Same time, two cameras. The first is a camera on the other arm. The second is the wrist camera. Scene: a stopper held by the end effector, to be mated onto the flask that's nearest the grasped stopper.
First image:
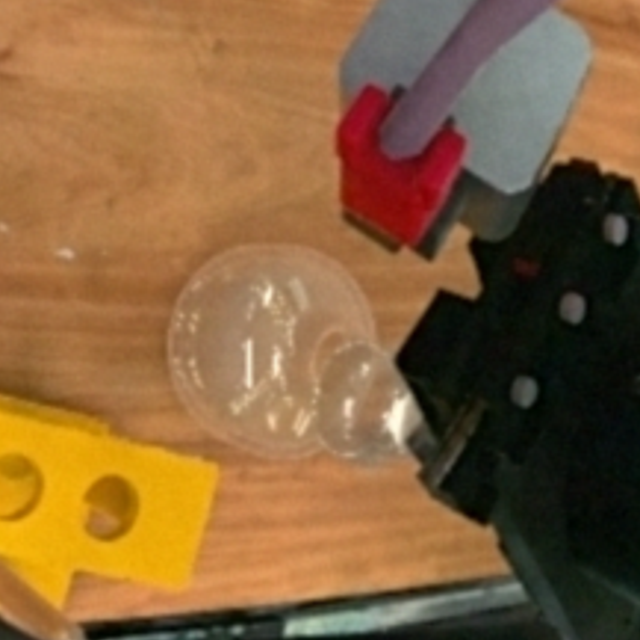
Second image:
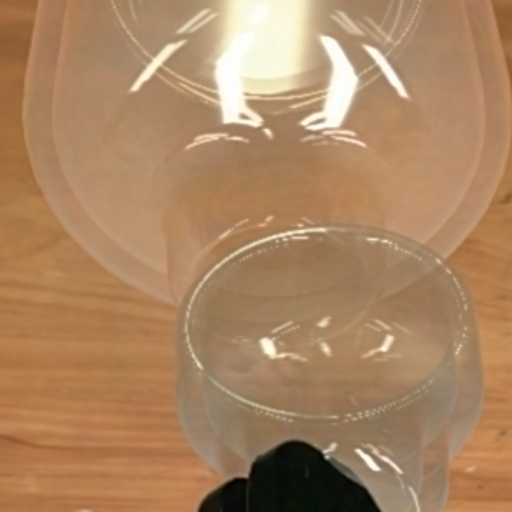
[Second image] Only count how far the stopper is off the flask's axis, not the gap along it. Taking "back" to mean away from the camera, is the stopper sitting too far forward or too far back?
too far forward
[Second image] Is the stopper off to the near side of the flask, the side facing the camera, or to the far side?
near
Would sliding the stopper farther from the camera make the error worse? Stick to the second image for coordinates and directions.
No
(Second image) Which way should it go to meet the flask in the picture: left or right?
Left
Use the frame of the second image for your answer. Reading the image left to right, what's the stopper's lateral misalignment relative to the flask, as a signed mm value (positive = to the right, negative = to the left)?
+6 mm
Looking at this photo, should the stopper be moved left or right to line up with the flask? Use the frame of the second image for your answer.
It should be moved left.
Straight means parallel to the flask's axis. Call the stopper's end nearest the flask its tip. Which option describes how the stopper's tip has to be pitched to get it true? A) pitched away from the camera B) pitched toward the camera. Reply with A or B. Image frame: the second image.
B
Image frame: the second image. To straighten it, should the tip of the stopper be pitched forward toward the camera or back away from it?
The tip should be pitched forward toward the camera.
